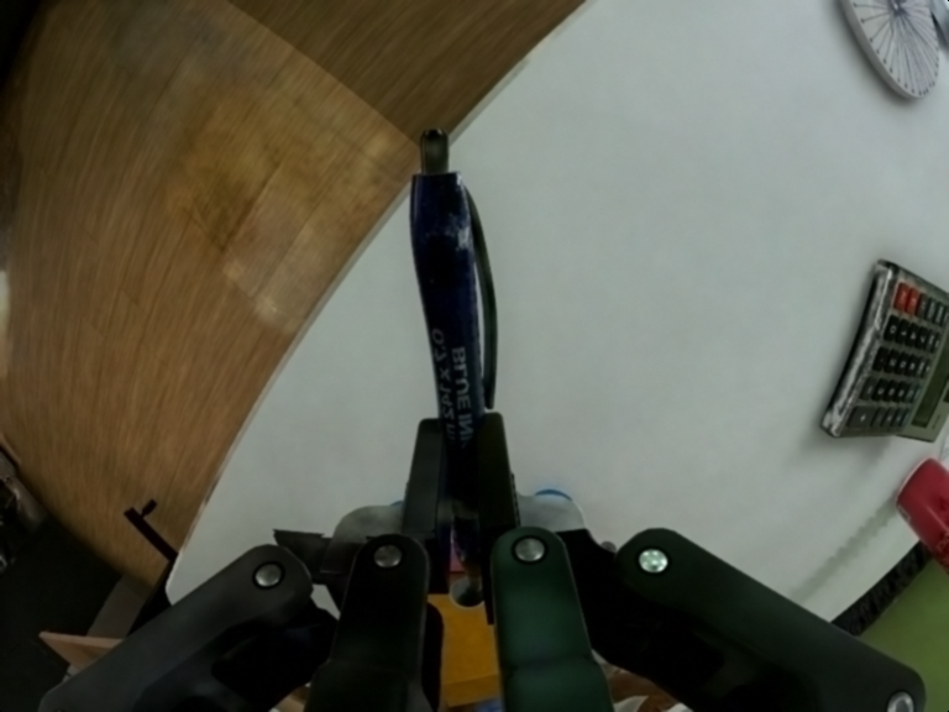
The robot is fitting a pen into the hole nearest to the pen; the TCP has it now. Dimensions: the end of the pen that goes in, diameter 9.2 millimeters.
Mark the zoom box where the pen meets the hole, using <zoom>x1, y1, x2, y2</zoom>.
<zoom>400, 530, 530, 660</zoom>
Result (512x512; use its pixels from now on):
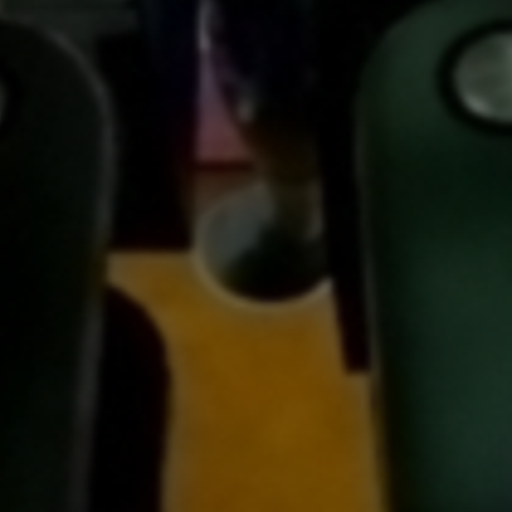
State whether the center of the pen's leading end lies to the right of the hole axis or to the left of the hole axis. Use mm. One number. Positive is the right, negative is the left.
3.2
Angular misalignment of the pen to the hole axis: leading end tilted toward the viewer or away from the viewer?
Away
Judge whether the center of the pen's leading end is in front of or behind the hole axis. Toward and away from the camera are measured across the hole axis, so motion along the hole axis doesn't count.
In front
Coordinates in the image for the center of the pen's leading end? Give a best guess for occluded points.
(304, 230)
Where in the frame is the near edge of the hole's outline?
(278, 302)
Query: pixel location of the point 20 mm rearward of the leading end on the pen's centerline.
(293, 123)
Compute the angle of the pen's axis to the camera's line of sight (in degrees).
28 deg
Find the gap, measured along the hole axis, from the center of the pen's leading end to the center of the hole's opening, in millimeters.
4.6 mm
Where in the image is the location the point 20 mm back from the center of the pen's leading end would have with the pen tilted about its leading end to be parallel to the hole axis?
(292, 109)
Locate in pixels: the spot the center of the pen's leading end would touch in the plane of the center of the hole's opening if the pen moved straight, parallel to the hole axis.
(306, 254)
